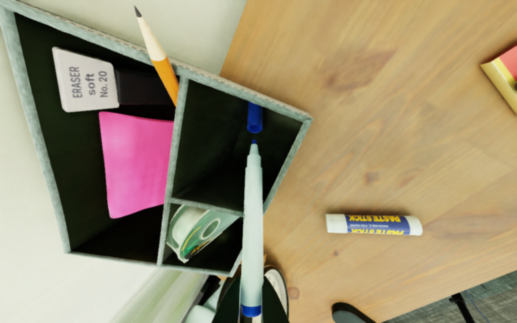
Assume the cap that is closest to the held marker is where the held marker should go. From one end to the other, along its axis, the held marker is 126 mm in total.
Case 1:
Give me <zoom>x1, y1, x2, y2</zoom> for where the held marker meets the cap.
<zoom>220, 90, 320, 190</zoom>
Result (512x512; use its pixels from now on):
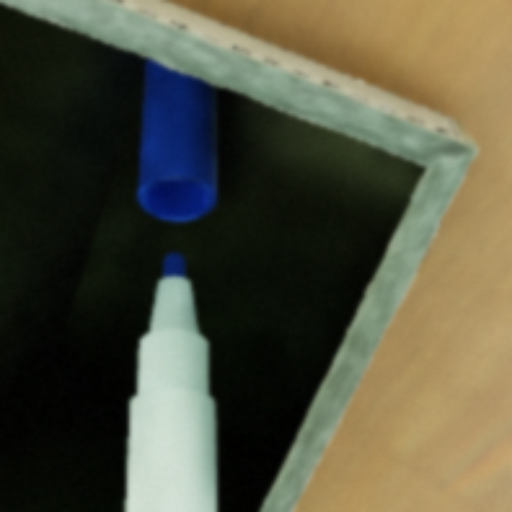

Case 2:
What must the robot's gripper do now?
It's lined up and straight, so slide it straight in.

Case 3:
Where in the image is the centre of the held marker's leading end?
[174, 256]

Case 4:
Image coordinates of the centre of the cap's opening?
[177, 199]

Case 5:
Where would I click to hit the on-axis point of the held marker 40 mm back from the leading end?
[171, 465]

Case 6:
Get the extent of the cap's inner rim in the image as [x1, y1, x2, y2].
[145, 180, 209, 217]

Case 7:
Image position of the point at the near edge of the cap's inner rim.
[178, 180]

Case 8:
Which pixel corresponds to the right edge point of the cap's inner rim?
[209, 200]

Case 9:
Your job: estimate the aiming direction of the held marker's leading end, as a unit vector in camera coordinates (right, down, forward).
[0.00, -0.91, 0.40]

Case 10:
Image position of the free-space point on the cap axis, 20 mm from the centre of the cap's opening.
[175, 293]

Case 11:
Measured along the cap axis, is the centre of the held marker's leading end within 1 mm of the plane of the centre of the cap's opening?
No

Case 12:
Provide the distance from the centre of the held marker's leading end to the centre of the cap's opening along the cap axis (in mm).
12.5 mm

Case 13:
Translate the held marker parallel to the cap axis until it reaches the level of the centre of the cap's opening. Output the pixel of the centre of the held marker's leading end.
[176, 199]

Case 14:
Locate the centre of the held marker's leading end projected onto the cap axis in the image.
[176, 257]
